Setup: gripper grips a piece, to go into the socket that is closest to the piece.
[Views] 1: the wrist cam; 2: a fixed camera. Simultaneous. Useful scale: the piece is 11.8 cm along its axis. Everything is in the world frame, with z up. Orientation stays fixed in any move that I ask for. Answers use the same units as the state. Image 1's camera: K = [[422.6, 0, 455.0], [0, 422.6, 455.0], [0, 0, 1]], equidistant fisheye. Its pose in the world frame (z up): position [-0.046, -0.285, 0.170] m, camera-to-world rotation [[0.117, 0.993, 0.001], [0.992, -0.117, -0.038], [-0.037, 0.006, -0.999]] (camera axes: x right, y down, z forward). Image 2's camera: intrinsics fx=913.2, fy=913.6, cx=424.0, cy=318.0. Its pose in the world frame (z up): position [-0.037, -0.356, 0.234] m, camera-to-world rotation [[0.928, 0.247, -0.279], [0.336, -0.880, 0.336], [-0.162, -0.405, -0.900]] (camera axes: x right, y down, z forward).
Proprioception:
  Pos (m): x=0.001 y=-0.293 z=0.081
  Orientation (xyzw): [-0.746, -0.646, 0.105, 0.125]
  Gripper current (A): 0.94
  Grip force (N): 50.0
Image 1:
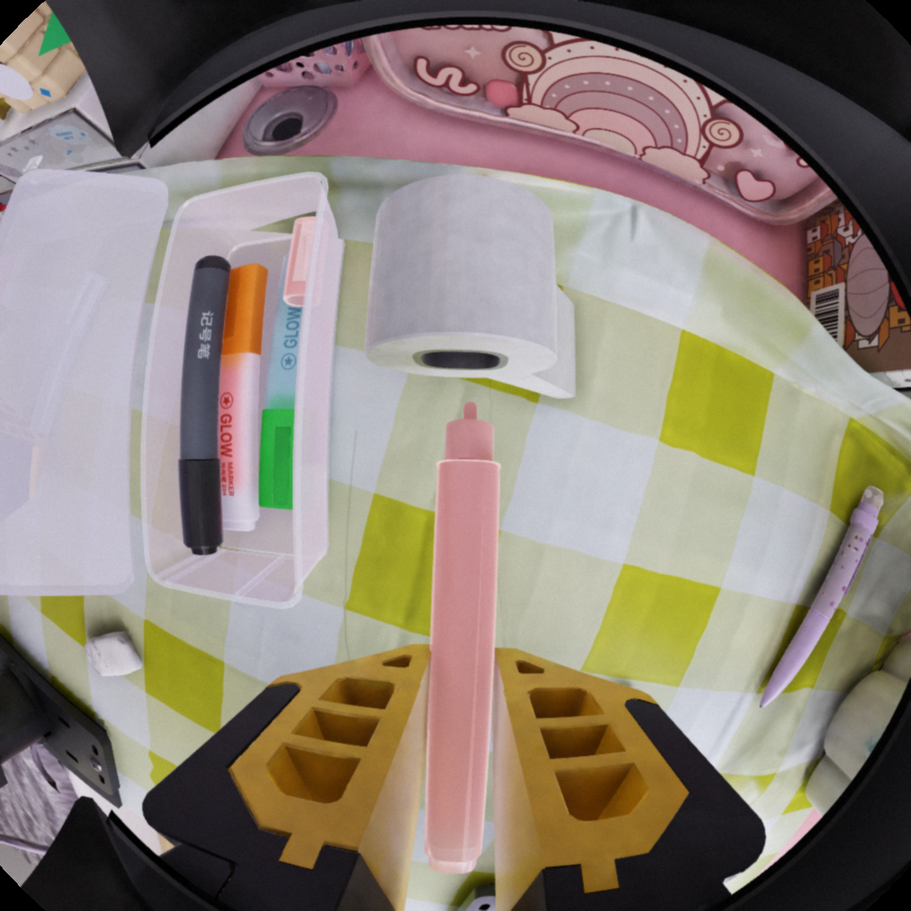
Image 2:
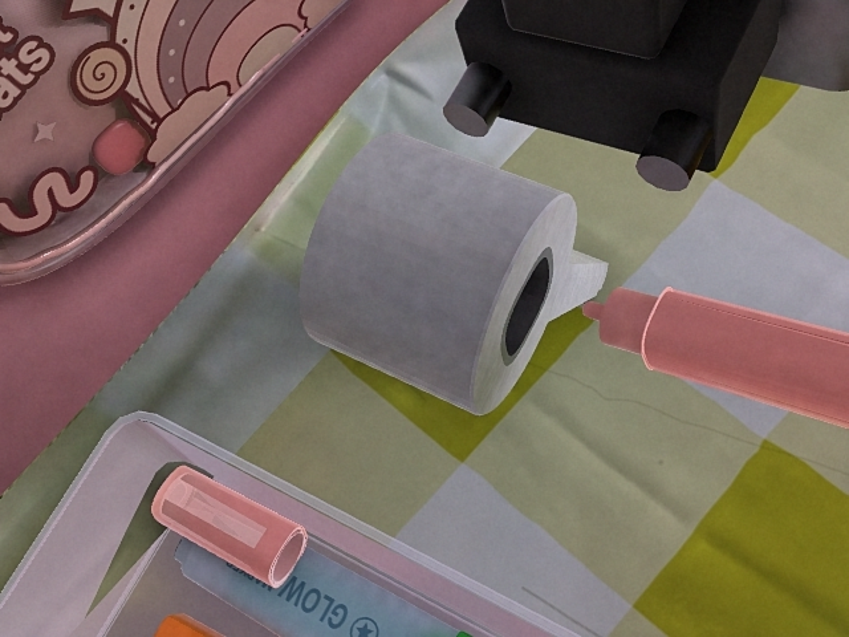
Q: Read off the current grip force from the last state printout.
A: 50.0 N
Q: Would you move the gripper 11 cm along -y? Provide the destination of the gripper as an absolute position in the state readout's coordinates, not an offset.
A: x=0.001 y=-0.403 z=0.081
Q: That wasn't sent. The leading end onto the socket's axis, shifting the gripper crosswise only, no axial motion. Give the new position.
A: x=0.001 y=-0.296 z=0.077
